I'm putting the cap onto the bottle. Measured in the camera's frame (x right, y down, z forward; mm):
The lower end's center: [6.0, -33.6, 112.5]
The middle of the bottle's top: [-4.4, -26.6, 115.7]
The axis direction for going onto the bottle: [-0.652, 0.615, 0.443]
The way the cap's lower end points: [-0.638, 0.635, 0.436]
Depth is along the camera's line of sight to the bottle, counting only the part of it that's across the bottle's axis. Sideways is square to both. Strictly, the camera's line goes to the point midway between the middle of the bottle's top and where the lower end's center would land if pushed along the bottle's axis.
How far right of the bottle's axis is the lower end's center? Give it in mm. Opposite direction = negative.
2

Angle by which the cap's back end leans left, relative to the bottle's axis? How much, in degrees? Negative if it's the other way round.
1

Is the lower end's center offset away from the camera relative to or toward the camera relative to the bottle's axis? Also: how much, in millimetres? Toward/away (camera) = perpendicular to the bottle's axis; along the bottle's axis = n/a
Away, 2 mm

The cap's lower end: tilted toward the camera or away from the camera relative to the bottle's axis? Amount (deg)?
Toward, 1°
